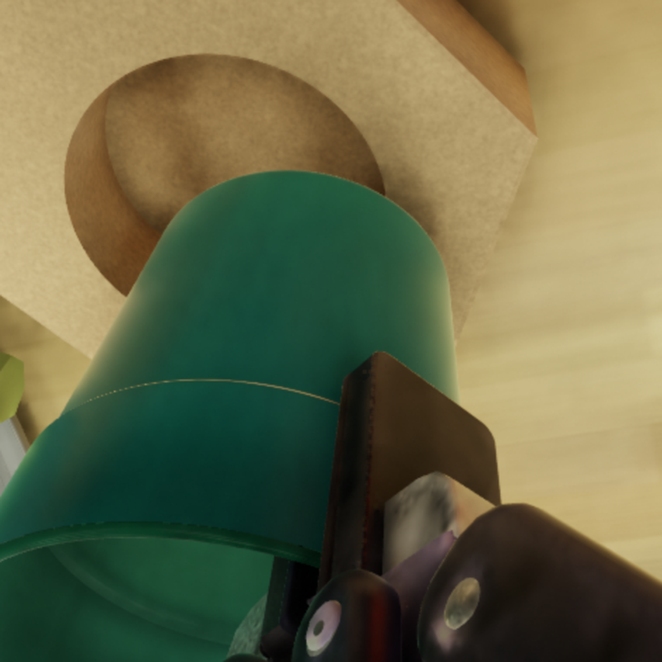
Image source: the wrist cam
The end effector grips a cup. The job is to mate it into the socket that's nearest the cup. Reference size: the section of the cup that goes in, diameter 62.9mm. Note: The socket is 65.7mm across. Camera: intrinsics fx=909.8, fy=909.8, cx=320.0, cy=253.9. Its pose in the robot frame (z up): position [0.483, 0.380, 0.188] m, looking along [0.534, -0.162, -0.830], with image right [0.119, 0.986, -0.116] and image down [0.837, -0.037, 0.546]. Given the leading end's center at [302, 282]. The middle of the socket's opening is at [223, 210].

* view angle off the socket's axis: 33.0 degrees
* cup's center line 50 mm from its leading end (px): [260, 491]
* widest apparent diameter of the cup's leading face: 285 px
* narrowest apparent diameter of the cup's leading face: 209 px
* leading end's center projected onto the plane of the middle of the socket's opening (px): [305, 268]
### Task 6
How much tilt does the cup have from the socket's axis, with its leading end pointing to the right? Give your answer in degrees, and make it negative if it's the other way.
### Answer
-1.7
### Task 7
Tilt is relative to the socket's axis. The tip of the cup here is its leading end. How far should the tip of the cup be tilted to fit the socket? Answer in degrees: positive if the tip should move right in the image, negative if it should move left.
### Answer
+1.7°
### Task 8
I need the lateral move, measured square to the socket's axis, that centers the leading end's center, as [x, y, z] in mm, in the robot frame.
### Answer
[-14.6, -14.8, 0.0]
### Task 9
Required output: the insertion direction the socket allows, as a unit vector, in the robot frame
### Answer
[0.00, 0.00, -1.00]
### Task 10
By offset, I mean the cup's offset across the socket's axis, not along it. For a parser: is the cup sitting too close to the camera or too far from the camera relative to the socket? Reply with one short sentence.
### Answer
It is too far from the camera.
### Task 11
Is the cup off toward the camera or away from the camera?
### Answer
away from the camera
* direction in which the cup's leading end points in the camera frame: [0.12, -0.64, 0.76]
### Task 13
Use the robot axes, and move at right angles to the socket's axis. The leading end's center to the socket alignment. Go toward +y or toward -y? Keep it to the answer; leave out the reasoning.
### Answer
-y
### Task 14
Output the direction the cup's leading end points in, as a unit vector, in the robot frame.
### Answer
[-0.12, 0.02, -0.99]
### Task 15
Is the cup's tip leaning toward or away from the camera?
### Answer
It's leaning toward the camera.
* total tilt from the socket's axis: 7.1 degrees
